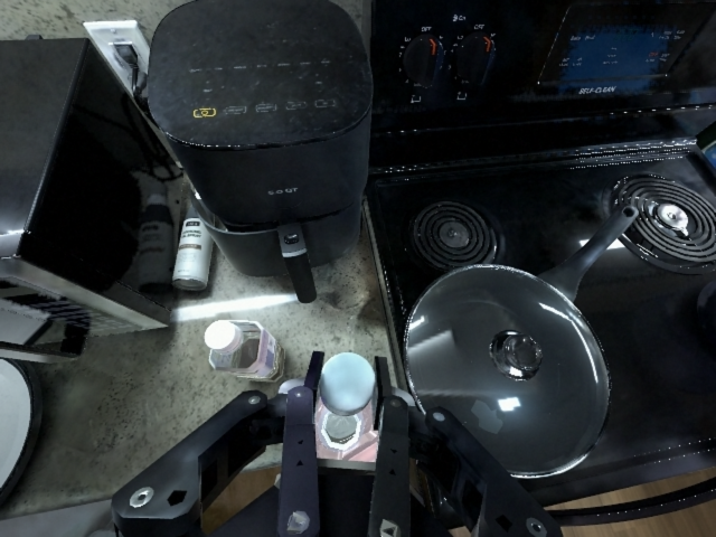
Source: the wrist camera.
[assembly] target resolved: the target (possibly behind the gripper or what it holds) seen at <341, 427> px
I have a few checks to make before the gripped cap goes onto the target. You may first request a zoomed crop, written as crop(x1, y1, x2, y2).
crop(280, 310, 450, 480)
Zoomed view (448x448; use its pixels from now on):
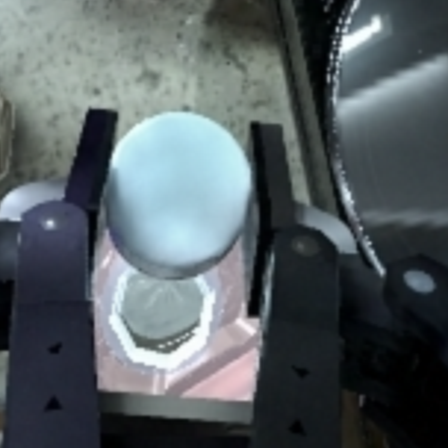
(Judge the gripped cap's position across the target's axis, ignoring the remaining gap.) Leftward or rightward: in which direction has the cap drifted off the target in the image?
Rightward
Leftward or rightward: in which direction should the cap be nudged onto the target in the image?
Leftward
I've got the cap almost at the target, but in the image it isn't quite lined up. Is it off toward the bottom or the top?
top
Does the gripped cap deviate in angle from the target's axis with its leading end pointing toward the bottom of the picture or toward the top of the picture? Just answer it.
down
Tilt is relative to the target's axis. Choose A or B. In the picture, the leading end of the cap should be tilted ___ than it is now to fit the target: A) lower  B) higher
B
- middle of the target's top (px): (163, 309)
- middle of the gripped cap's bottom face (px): (175, 203)
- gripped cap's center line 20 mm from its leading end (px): (179, 190)
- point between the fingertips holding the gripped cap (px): (180, 148)
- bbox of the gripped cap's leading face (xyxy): [104, 132, 244, 280]
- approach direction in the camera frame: [-0.05, 0.41, 0.91]
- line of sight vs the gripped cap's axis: 7°
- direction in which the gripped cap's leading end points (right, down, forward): [-0.07, 0.48, 0.88]
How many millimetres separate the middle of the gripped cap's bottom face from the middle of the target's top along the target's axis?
Hard to tell from nearly end-on: about 21 to 45 mm. A look from the side would settle it.
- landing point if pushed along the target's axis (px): (173, 210)
